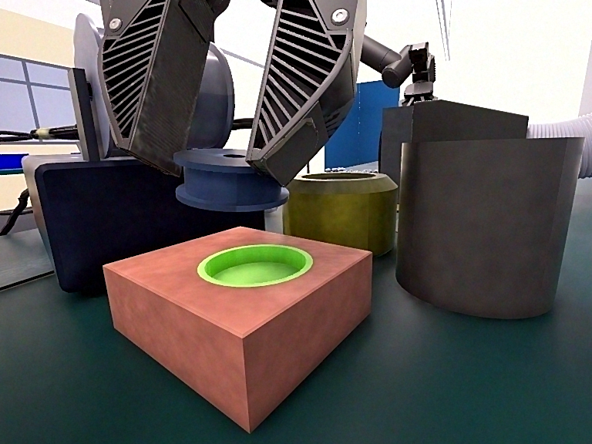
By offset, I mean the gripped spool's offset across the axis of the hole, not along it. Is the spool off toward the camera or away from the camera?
toward the camera
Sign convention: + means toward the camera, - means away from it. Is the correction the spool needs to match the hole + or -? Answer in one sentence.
The correction is -.
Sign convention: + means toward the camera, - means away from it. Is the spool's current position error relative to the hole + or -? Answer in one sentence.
The error is +.
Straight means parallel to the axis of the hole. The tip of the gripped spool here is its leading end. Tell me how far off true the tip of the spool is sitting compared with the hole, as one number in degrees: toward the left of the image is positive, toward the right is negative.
4.7°
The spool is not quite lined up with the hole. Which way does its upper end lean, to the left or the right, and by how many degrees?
To the right, 4.7°
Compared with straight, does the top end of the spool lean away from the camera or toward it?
toward
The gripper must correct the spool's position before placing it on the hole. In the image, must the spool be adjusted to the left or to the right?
To the right
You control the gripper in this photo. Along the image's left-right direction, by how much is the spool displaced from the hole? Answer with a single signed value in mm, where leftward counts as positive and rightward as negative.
+6.8 mm
